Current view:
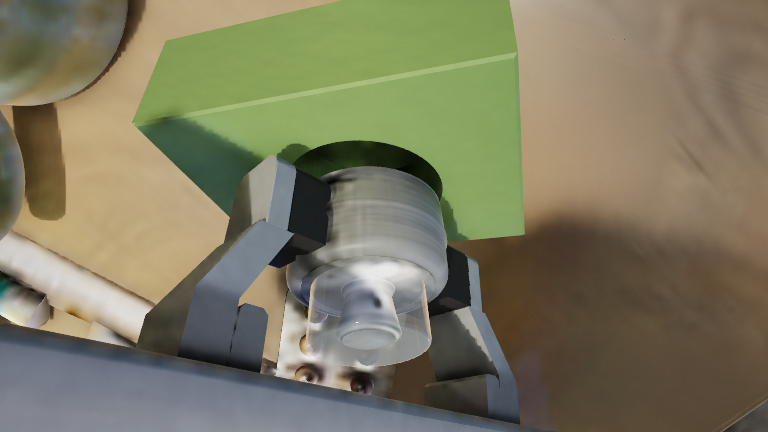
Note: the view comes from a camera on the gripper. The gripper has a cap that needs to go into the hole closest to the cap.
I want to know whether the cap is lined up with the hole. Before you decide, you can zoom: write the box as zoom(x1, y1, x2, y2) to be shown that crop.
zoom(170, 50, 540, 420)
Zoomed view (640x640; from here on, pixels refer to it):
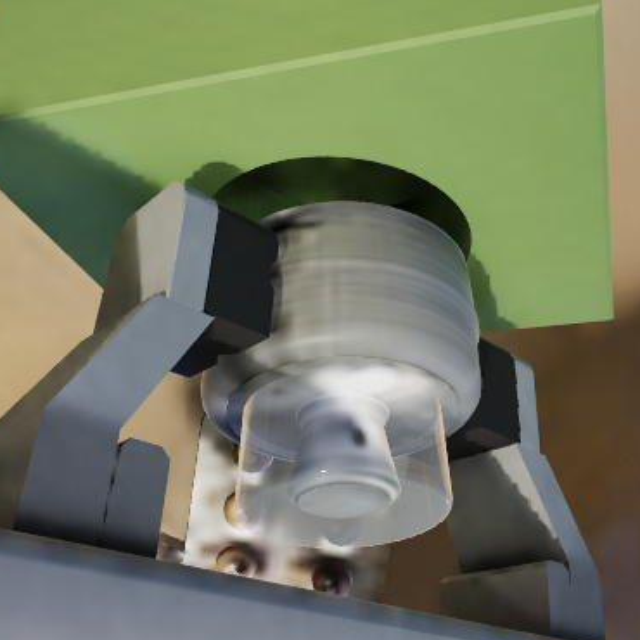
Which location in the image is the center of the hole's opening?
(336, 244)
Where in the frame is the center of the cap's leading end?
(340, 281)
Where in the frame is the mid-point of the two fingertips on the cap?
(348, 289)
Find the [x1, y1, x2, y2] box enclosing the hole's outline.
[201, 156, 471, 310]
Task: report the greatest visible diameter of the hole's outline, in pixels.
270 px
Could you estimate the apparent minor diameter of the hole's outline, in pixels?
153 px
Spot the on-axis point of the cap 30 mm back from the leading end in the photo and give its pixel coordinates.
(345, 461)
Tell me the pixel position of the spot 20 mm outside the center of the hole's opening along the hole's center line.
(328, 360)
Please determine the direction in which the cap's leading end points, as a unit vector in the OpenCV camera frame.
[-0.04, -0.82, 0.58]
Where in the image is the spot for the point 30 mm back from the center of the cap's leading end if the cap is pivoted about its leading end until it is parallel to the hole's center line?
(329, 467)
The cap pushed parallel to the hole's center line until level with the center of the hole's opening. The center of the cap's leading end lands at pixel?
(342, 256)
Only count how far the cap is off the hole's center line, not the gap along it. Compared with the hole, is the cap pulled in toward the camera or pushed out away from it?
Pushed out
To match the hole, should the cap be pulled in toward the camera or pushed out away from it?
Pulled in
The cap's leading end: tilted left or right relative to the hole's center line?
left
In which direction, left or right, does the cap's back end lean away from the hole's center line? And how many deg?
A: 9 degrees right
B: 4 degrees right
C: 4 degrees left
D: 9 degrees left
B
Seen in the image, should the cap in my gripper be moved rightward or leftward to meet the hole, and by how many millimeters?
Leftward, 1.0 mm
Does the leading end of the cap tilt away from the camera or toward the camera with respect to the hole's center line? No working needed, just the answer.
away
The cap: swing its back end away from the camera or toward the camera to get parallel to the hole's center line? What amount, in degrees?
away, 4 degrees
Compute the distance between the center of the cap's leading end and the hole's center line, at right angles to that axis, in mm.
3.5 mm
